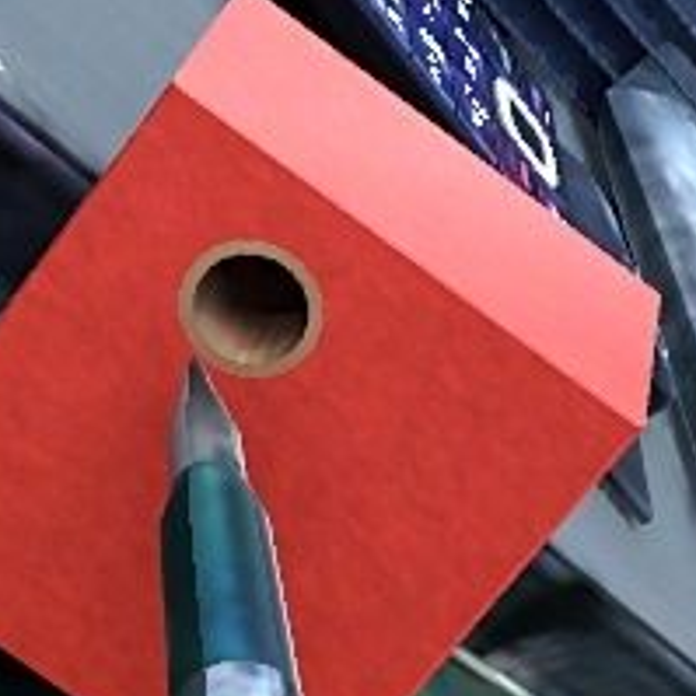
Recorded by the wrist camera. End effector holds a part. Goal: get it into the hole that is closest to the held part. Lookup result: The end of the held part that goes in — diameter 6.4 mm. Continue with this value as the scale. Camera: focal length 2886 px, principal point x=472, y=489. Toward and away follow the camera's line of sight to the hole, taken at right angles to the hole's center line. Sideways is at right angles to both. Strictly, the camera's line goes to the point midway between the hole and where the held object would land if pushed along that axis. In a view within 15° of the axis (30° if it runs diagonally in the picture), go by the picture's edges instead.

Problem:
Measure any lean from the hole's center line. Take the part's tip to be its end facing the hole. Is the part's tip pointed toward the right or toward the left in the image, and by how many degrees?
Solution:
Toward the left, 17°

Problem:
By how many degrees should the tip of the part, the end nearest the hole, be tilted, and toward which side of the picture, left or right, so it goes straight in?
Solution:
17° to the right

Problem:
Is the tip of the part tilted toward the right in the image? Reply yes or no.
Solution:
no

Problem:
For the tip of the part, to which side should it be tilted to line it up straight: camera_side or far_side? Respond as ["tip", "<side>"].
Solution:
["tip", "far_side"]

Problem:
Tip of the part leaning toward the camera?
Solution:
Yes

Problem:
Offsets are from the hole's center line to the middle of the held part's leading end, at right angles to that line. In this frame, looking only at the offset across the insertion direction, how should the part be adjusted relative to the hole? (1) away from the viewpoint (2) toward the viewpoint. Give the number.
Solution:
2

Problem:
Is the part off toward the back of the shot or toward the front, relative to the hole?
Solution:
Toward the back

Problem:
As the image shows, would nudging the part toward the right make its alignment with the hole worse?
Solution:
No

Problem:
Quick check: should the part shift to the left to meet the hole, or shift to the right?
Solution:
It should shift to the right.

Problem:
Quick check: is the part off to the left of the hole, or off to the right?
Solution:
It's off to the left.
